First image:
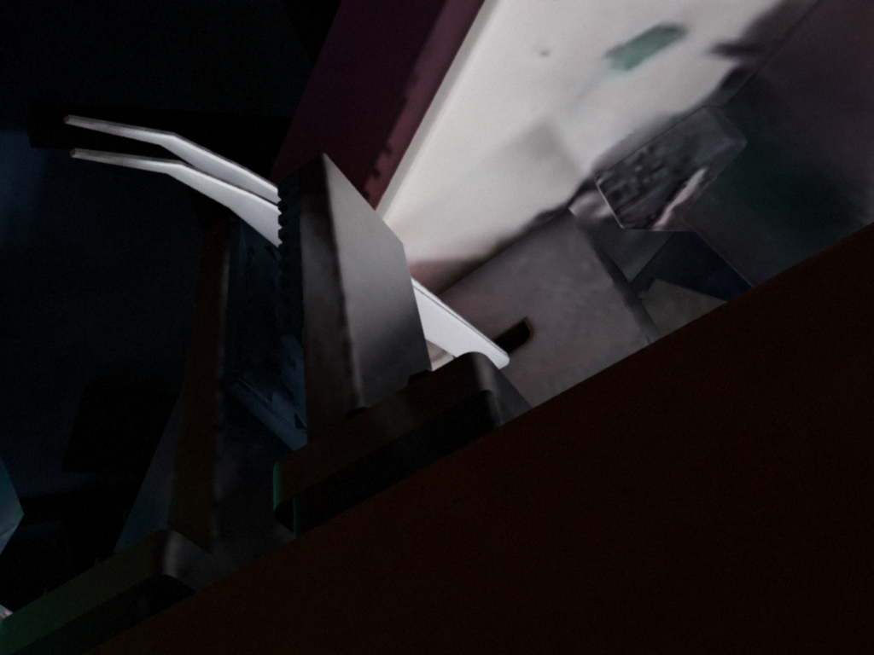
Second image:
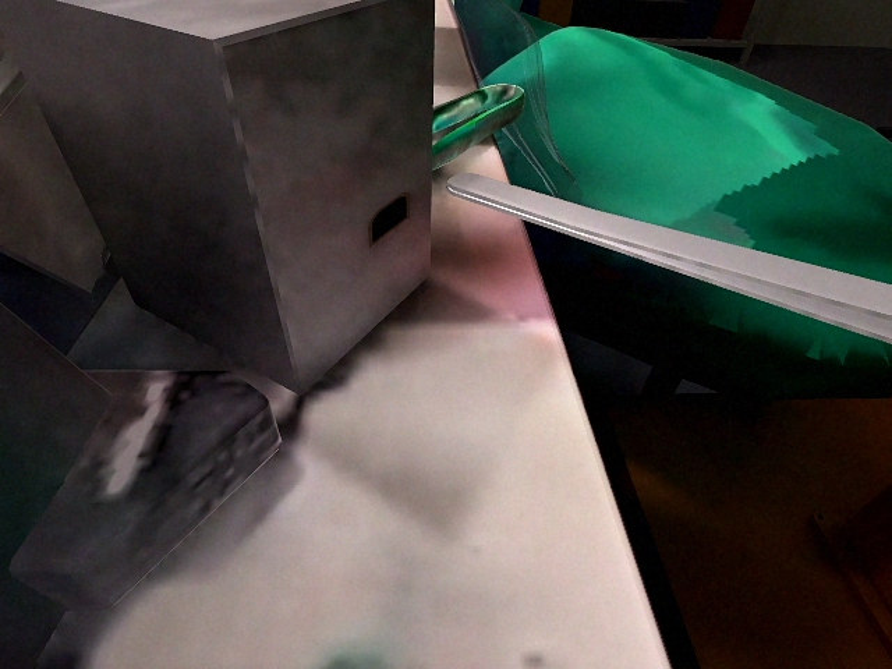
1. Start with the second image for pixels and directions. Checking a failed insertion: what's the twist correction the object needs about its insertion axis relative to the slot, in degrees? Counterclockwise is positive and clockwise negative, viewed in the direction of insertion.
6°
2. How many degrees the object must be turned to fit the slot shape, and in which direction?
6° counterclockwise
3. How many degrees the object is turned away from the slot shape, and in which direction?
6° clockwise
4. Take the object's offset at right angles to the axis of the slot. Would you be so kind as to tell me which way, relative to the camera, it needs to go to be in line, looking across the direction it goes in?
Away from the camera
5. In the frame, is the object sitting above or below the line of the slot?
Above
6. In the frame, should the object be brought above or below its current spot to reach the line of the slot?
Below
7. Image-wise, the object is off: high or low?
High
